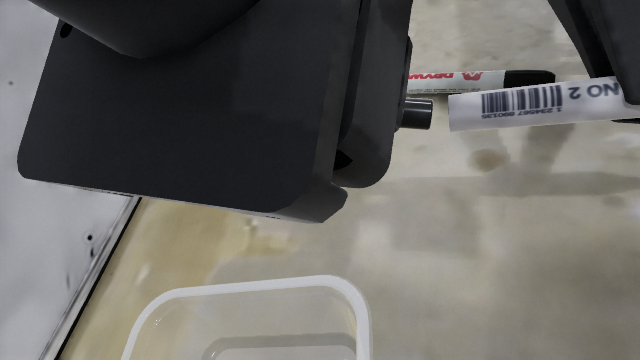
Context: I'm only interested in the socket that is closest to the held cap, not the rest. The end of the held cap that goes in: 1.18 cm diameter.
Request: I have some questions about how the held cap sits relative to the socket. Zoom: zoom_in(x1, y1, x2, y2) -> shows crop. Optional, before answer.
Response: zoom_in(390, 70, 490, 170)
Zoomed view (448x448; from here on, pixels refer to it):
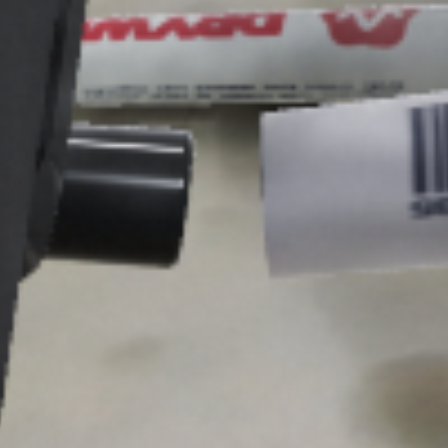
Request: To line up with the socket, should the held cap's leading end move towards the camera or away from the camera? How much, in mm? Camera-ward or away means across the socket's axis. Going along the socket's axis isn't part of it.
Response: Unclear from this view: probably between 2.0 mm towards and 27.0 mm away. A closer look or another angle would help.
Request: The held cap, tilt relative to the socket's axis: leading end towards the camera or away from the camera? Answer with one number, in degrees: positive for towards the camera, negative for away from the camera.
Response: -9
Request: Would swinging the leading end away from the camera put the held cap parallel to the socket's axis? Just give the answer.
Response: No
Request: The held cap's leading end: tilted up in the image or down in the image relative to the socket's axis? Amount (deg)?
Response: 10° down
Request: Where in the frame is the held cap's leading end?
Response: (184, 200)
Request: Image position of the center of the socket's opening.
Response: (266, 197)
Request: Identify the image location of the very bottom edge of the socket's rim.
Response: (269, 268)
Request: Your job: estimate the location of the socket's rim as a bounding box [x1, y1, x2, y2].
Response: [261, 126, 271, 267]
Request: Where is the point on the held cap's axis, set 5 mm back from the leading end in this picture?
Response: (125, 197)
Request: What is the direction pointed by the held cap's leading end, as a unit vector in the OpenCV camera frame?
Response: [0.97, 0.11, -0.22]
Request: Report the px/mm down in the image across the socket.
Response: 11.9
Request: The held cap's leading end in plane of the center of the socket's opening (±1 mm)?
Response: No
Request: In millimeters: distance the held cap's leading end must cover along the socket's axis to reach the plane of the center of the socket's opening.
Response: 6.5 mm
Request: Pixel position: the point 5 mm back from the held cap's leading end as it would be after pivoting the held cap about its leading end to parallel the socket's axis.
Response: (125, 206)
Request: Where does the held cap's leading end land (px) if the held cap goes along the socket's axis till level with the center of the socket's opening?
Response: (265, 192)
